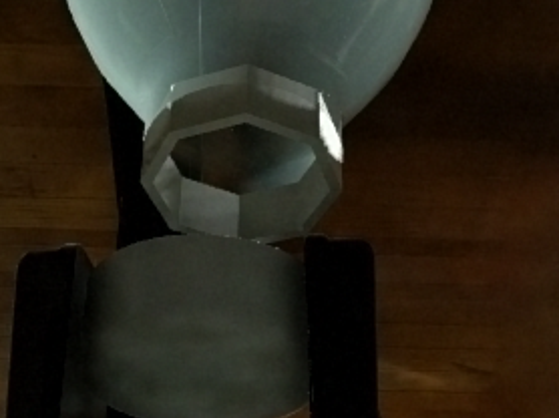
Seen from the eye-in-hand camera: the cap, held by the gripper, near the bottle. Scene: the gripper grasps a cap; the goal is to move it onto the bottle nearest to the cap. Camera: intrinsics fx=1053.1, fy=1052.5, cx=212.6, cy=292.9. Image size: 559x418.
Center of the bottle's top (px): x=241, y=187
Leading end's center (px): x=206, y=297
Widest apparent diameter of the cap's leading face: 241 px
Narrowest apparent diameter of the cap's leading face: 117 px
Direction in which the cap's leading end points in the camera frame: [0.04, -0.87, 0.49]
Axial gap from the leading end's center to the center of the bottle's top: 10.6 mm
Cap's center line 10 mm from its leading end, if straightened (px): x=203, y=366
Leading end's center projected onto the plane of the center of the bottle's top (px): x=209, y=231

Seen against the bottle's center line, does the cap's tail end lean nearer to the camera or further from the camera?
Further

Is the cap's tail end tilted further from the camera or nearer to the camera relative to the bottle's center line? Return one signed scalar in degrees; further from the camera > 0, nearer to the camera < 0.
7

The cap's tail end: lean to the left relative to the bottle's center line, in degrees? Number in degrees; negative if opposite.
0

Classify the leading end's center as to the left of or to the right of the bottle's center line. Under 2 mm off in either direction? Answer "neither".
Left

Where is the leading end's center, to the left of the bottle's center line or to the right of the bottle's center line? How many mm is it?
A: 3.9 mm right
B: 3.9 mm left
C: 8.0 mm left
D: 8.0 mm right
B

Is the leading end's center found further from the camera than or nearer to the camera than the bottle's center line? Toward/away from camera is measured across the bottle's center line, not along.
Further

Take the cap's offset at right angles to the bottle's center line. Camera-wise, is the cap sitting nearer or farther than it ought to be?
farther
